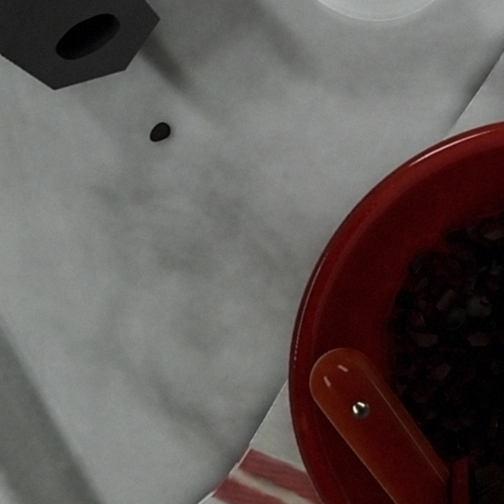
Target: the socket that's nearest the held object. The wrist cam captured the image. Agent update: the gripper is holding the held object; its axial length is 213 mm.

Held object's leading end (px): [323, 354]
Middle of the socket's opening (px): [88, 37]
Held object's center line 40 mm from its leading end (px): [412, 472]
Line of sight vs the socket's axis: 53.7°
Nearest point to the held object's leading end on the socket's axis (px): [325, 353]
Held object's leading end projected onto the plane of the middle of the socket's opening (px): [86, 37]
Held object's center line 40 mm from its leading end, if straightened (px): [416, 478]
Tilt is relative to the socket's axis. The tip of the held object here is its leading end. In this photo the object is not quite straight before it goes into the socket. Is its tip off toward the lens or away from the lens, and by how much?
Toward the lens, 9.3°
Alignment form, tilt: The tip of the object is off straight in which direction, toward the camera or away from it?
The tip is off straight by 9.3° toward the camera.
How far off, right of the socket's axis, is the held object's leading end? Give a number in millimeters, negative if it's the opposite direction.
-0.5
